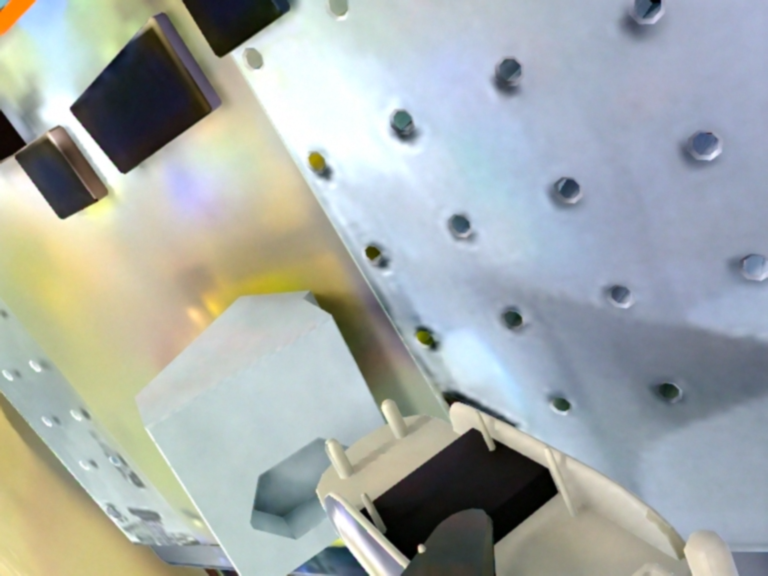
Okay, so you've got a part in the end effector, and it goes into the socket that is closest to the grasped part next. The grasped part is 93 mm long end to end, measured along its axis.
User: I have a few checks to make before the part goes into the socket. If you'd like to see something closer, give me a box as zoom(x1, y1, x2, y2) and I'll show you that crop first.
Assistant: zoom(160, 156, 580, 576)
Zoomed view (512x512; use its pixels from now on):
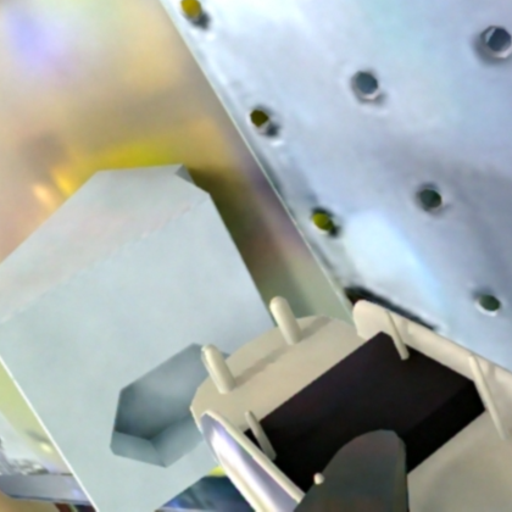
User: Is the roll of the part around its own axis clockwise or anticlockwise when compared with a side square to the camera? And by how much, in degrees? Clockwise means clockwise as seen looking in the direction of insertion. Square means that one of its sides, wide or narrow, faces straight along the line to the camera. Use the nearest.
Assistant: 21° clockwise
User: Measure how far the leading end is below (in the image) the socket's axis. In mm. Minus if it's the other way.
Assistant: -16
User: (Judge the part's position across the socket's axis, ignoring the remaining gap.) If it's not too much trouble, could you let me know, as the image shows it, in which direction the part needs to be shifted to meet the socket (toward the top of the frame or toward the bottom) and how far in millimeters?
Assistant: Toward the bottom of the frame, 16 mm
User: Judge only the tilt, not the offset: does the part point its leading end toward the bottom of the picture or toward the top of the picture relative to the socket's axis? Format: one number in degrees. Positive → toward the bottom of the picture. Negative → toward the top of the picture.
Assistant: 1
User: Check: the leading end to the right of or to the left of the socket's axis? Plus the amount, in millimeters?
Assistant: 6 mm right
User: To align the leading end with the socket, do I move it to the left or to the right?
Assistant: Left
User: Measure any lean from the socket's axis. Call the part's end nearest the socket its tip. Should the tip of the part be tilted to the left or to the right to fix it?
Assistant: The tip should be tilted to the right.
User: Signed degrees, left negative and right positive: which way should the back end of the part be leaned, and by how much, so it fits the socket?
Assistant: -3°
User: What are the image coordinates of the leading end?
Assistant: (243, 351)
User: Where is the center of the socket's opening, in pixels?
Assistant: (179, 405)
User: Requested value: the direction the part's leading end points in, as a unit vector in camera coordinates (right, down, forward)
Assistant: [-0.44, -0.13, 0.89]
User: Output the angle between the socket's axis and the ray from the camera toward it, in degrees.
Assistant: 30
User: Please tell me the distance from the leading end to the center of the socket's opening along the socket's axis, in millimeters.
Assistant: 17
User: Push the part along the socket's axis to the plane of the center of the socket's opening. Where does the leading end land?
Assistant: (209, 319)
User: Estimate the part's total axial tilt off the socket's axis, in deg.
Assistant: 3
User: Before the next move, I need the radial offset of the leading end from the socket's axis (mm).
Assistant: 17
